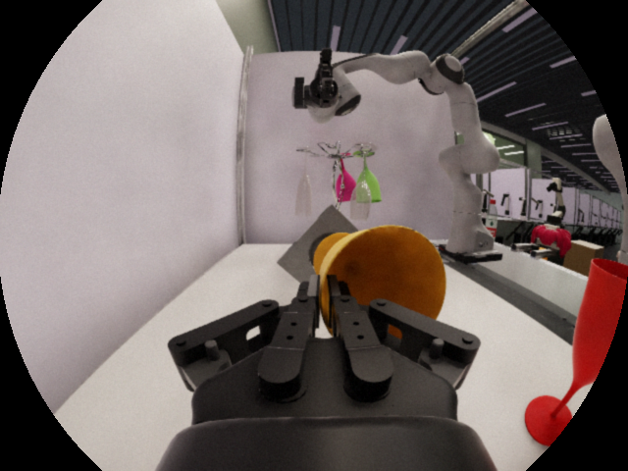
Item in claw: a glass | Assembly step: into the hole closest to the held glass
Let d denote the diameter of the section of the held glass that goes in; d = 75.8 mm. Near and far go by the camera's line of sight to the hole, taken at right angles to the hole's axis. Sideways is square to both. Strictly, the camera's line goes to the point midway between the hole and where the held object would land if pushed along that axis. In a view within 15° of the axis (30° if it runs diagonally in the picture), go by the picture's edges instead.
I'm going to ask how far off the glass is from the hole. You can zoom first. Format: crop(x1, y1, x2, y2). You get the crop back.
crop(240, 160, 470, 390)
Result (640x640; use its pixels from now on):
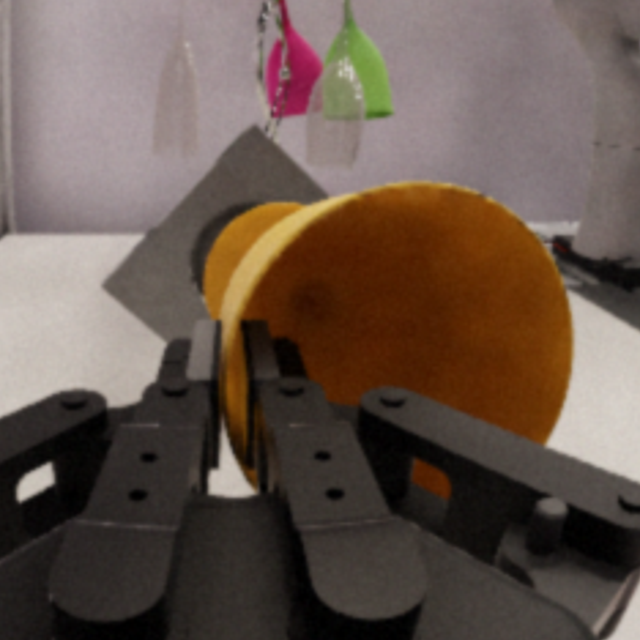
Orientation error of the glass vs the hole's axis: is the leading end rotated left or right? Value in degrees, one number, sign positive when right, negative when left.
-5
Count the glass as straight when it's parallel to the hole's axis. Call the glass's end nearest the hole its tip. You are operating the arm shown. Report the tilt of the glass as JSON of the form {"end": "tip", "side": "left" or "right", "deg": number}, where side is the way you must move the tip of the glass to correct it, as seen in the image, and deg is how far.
{"end": "tip", "side": "right", "deg": 5}
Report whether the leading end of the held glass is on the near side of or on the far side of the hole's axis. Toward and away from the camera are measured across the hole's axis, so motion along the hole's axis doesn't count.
Near side
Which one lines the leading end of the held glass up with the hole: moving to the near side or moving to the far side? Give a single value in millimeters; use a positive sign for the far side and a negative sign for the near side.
10.9
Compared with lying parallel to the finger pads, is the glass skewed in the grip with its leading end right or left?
Left
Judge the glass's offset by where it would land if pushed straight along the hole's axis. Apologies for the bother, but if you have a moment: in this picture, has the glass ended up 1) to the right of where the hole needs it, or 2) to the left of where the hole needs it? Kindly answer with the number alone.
1
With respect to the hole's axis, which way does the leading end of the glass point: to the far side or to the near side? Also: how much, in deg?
9 degrees to the far side
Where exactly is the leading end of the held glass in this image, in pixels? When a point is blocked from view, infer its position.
(282, 282)
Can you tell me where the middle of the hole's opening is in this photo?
(253, 264)
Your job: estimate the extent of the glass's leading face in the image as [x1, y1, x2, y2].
[203, 202, 359, 359]
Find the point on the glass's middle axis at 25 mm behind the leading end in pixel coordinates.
(292, 289)
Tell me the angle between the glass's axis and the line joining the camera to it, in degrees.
12
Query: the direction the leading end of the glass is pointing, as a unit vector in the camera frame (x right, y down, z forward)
[-0.05, -0.01, 1.00]
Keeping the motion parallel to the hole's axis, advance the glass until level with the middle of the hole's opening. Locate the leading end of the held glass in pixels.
(261, 241)
